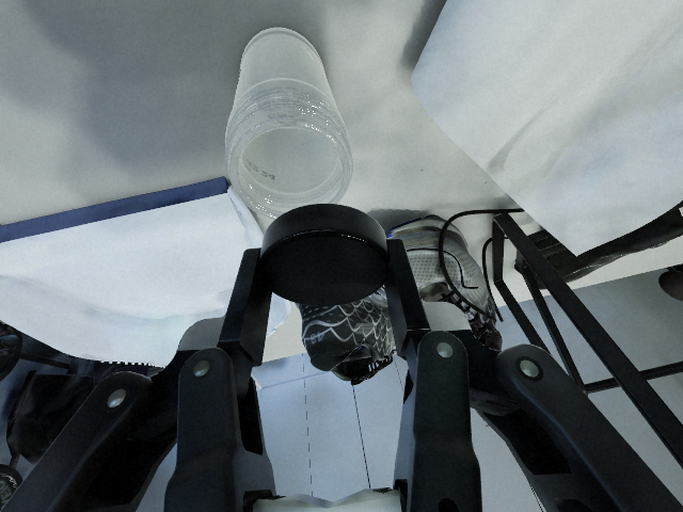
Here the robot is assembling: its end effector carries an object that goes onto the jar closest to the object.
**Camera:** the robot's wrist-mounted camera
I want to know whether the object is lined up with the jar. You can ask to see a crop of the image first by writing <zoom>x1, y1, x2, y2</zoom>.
<zoom>170, 60, 440, 330</zoom>
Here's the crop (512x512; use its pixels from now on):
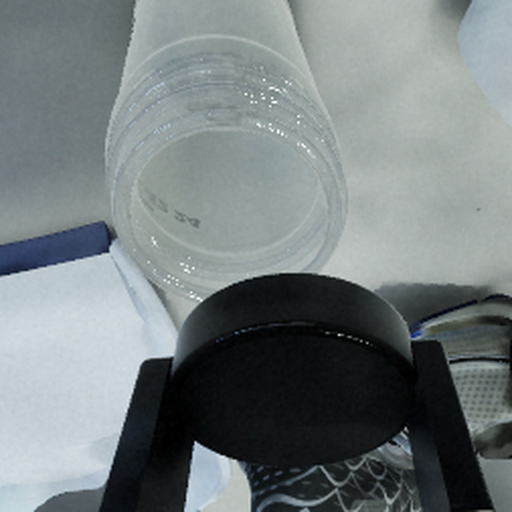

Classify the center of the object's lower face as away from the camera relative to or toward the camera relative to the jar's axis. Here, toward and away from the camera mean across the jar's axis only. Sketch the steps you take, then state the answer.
Leading end at (295, 361), jar at (233, 229)
Gap along the axis ≈ 13.3 mm
Pushed straight on, it lands at (288, 317)
Its miss has a component of 93.1 px away from the camera
Scale that way ≈ 3.66 px/mm
Offset = 93.1 / 3.66 = 25.4 mm
Answer: Away

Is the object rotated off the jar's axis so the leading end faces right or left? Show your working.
Leading end at (295, 361)
10 mm back along its center line: (296, 399)
If it were straight, that would be at (302, 399)
The difference has a component of 5.7 px left
At about 4.92 px/mm, that's 5.7 / 4.92 = 1.2 mm
Its rear end leans asin(1.2 / 10) = 7° that way, so its leading end points right
Answer: Right

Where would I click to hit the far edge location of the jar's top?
(248, 310)

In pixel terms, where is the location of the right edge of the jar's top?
(345, 217)

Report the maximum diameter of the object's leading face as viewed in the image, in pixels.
235 px

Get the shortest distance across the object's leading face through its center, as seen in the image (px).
151 px

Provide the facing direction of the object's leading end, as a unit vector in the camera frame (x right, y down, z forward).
[-0.05, -0.79, 0.62]

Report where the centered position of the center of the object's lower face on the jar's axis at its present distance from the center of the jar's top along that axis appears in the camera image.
(237, 275)
